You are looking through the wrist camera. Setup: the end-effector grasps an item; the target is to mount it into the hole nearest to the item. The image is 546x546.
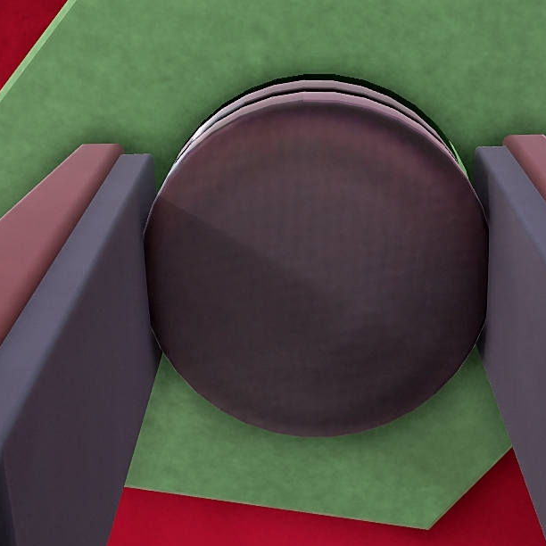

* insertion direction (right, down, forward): [-0.05, -0.38, 0.92]
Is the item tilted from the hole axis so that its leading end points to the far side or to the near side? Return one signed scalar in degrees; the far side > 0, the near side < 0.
1
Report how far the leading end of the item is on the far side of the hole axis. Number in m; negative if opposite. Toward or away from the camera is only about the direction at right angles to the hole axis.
-0.0019
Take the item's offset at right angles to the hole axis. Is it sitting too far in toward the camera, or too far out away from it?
Too far in toward the camera
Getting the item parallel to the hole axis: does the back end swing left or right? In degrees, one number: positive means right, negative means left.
1
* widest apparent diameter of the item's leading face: 319 px
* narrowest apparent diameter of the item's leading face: 305 px
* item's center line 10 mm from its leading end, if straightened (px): (319, 271)
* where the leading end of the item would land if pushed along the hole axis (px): (315, 219)
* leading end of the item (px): (316, 241)
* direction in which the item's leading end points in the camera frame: [-0.04, -0.37, 0.93]
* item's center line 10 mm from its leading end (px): (317, 270)
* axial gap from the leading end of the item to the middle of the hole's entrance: 0.0083 m
